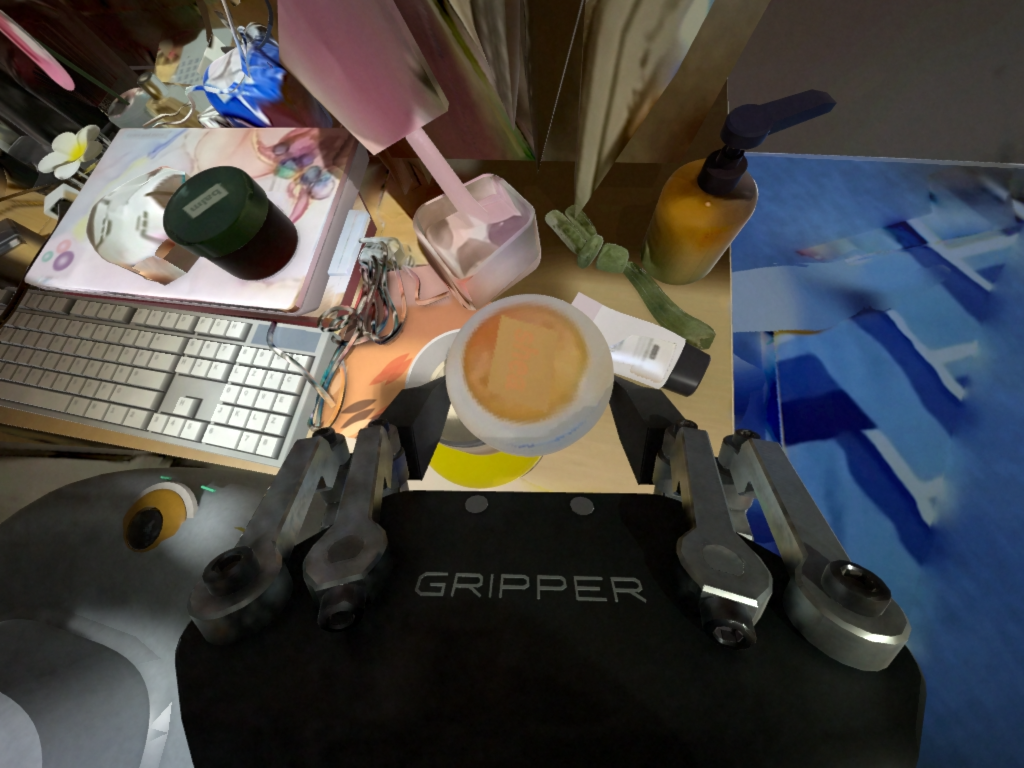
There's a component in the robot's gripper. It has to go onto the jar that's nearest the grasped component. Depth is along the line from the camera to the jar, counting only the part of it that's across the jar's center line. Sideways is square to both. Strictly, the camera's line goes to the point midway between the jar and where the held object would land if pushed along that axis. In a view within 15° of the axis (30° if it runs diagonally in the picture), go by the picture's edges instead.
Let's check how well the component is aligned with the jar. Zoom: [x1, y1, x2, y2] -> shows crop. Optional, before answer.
[240, 200, 730, 690]
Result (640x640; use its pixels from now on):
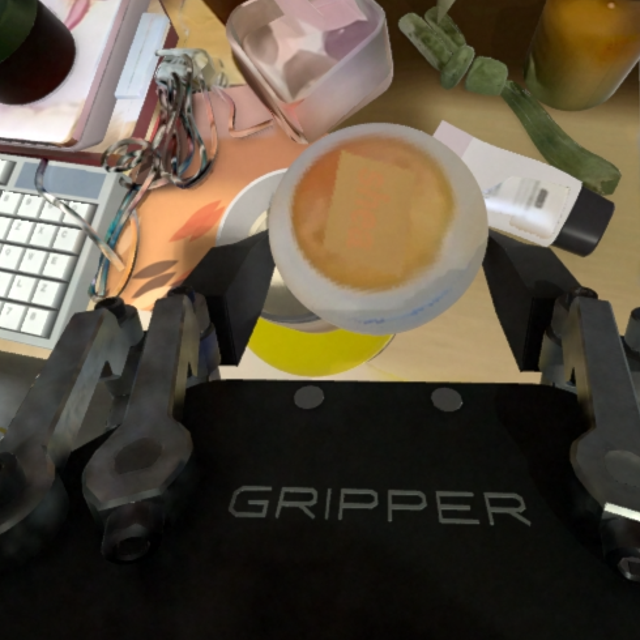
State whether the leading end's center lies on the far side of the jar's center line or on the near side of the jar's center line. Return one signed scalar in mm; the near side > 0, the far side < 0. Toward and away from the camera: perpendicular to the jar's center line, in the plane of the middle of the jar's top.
20.2
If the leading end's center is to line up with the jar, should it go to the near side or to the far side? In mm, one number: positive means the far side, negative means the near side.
20.2
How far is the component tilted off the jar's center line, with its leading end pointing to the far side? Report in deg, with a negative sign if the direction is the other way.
3
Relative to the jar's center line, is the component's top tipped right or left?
Right
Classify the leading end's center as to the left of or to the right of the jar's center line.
Right
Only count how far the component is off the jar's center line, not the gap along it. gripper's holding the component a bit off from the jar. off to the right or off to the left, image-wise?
to the right
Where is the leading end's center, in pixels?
(377, 233)
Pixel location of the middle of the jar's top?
(291, 239)
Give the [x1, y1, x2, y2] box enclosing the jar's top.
[215, 167, 370, 320]
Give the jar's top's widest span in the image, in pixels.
159 px
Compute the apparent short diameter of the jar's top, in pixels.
146 px
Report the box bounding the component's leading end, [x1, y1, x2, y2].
[279, 144, 477, 335]
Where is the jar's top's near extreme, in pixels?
(330, 307)
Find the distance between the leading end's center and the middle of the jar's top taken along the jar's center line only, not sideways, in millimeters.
13.0 mm
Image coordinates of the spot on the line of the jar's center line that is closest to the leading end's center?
(281, 229)
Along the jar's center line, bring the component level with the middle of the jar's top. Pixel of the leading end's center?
(379, 243)
